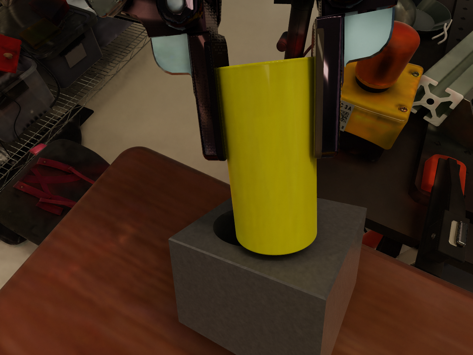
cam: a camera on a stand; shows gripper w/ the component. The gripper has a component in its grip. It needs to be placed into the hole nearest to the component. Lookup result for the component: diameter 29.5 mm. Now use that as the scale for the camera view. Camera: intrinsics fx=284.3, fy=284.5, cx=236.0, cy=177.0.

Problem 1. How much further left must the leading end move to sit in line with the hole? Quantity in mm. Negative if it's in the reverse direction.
9.4
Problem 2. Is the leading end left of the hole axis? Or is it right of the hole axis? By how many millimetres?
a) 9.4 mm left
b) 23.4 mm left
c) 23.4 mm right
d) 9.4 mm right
d
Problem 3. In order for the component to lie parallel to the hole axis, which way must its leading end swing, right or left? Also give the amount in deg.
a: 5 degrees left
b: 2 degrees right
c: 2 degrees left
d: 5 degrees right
a
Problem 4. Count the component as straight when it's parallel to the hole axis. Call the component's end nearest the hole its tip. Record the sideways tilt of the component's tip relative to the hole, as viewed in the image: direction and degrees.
Right, 5°
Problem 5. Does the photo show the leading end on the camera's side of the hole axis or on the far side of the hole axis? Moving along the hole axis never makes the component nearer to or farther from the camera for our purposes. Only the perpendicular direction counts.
Camera's side
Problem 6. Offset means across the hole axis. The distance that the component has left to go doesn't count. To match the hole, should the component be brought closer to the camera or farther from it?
Farther
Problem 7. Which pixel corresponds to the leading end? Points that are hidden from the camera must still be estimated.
(275,231)
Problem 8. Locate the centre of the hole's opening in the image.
(251,224)
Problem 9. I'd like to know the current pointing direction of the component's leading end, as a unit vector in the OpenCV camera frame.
[0.11, 0.93, 0.35]
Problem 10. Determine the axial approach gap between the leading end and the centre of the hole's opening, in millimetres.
3.6
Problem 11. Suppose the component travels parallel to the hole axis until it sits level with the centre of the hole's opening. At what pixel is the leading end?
(275,239)
